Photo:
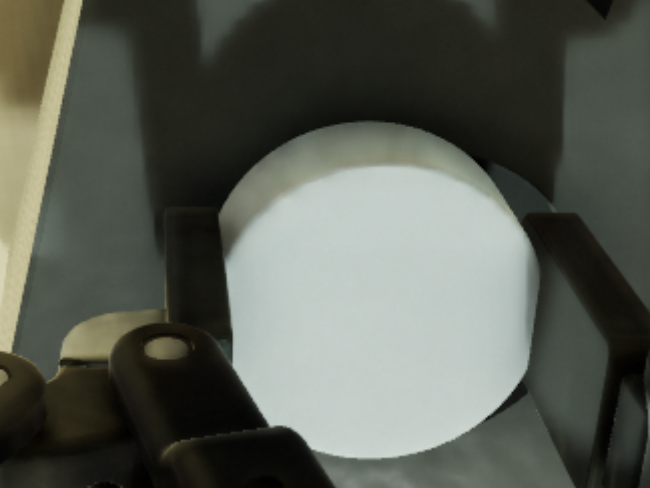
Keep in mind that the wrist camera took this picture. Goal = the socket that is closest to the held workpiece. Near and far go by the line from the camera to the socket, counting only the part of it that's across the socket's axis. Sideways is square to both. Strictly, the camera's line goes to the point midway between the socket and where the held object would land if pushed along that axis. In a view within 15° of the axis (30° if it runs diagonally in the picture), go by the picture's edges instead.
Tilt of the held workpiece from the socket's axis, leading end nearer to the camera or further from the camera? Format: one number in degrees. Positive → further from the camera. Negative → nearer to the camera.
2
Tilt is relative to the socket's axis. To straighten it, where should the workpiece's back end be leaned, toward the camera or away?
It should be leaned away from the camera.
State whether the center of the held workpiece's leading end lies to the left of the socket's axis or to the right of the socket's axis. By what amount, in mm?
5.7 mm left
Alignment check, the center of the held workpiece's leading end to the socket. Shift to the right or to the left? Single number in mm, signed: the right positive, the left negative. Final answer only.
5.7
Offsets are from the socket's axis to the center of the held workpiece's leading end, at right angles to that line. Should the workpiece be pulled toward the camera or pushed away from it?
pushed
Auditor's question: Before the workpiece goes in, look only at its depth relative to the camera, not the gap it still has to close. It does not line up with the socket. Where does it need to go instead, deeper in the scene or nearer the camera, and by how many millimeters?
Deeper in the scene, 9.4 mm
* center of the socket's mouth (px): [415, 302]
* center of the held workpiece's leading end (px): [360, 266]
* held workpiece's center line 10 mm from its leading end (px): [369, 296]
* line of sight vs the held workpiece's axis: 26°
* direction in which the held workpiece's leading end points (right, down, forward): [0.04, -0.36, 0.93]
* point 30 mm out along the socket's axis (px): [459, 413]
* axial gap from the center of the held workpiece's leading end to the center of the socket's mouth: 1.6 mm
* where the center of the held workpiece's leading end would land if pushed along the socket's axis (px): [358, 261]
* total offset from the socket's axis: 11.0 mm
